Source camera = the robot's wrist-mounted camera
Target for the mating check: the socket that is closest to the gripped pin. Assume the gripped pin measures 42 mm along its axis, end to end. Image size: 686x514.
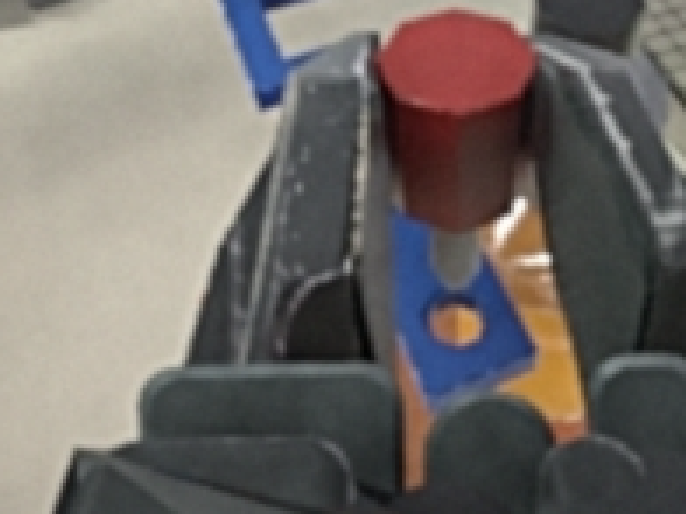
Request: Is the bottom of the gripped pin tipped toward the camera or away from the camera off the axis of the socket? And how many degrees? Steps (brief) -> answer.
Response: If it were straight, the gripped pin would be seen about 30° from end-on
It's seen about 34° from end-on
Its back end leans 34 - 30 = 4° away from the camera, so its bottom points toward the camera
Final answer: 4° toward
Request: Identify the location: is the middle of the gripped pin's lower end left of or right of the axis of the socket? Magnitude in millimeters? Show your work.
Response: Bottom at [455, 278], socket at [456, 315]
Gap along the axis ≈ 11.1 mm
Pushed straight in, it lands at [455, 315]
Its miss has a component of 1.3 px left
Scale that way ≈ 6.55 px/mm
Offset = 1.3 / 6.55 = 0.2 mm
Final answer: 0.2 mm left
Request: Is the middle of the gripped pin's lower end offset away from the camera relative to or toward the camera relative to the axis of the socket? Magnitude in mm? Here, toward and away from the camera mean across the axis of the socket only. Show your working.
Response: Bottom at [455, 278], socket at [456, 315]
Gap along the axis ≈ 11.1 mm
Pushed straight in, it lands at [455, 315]
Its miss has a component of 0.9 px toward the camera
Scale that way ≈ 6.15 px/mm
Offset = 0.9 / 6.15 = 0.1 mm
Final answer: 0.1 mm toward
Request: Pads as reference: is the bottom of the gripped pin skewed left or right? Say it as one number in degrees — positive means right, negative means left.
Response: 1
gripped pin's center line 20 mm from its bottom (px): [456, 186]
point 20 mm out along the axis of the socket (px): [457, 243]
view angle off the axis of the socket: 27°
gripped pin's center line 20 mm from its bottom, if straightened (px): [456, 196]
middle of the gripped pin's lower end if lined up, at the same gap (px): [457, 277]
